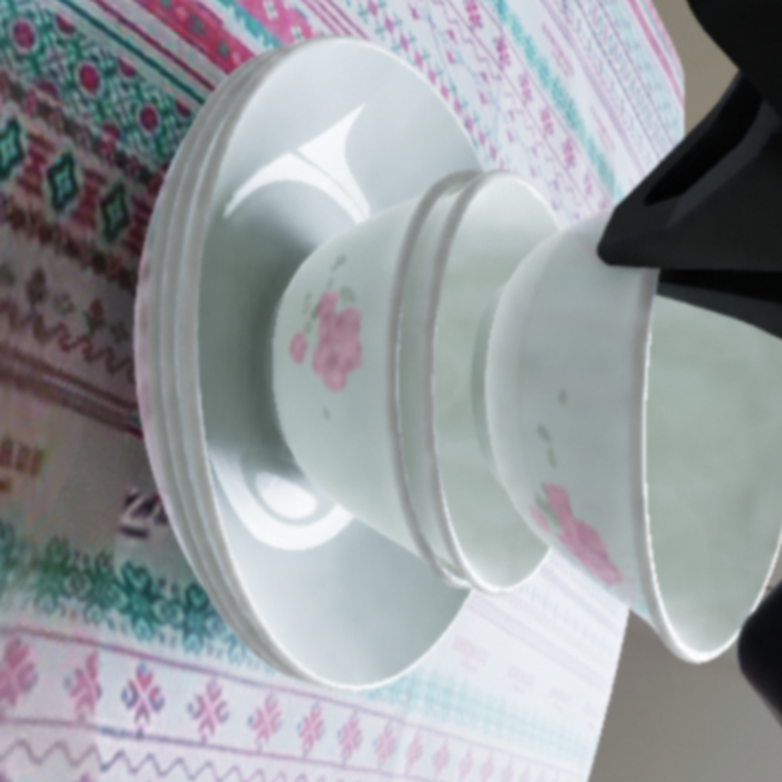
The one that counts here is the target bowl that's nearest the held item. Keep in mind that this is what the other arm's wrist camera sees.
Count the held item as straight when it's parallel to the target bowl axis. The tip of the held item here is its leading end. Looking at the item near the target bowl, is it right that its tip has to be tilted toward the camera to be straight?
Yes
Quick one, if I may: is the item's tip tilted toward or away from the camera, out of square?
Away
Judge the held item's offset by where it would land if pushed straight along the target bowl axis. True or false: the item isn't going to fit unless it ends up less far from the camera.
False
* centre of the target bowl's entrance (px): x=523, y=386
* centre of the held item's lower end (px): x=530, y=387
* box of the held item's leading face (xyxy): [470, 277, 580, 496]
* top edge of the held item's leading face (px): x=530, y=277
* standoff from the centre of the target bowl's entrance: 4.9 mm
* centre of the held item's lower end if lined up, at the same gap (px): x=541, y=388
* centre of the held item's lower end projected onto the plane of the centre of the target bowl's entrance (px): x=511, y=385
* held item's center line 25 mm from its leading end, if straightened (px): x=627, y=399
